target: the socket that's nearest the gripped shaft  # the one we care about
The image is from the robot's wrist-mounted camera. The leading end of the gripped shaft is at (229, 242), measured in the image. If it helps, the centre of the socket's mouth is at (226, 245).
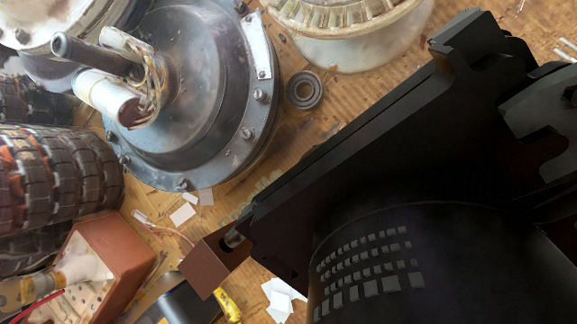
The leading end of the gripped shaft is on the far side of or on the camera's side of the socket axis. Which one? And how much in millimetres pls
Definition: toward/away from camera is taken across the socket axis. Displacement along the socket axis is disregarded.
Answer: far side, 0.4 mm
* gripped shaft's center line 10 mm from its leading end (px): (236, 235)
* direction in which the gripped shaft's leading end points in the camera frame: [-0.69, 0.67, 0.26]
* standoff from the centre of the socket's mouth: 3.7 mm
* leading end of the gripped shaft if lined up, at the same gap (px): (229, 242)
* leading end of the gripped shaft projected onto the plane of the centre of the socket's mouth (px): (226, 244)
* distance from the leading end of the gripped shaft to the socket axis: 0.4 mm
